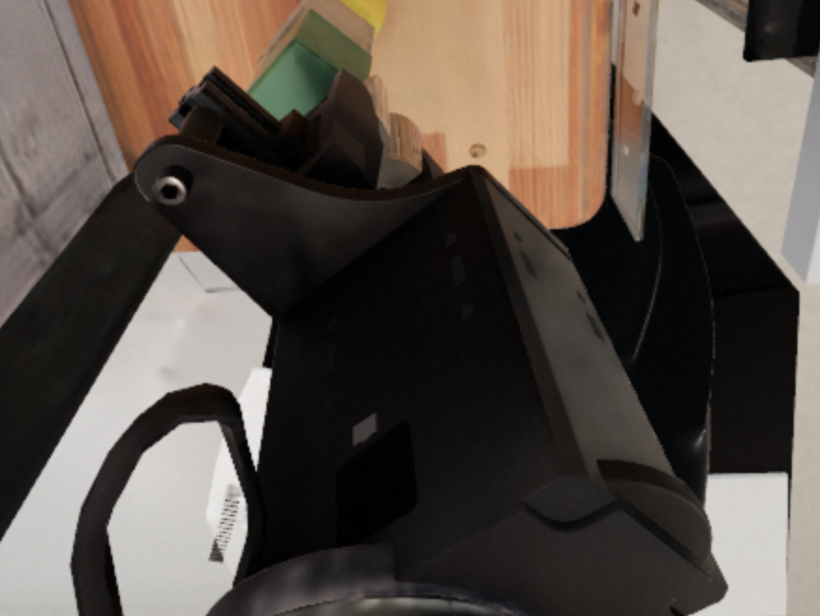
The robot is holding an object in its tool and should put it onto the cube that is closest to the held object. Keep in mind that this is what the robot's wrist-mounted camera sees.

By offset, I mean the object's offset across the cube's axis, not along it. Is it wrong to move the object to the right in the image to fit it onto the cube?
Yes

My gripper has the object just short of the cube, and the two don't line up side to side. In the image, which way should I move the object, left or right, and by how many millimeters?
Left, 20.0 mm

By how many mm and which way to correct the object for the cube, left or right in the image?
20.0 mm left

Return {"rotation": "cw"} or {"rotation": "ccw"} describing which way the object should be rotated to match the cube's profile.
{"rotation": "ccw"}

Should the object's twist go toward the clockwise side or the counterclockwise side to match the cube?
counterclockwise
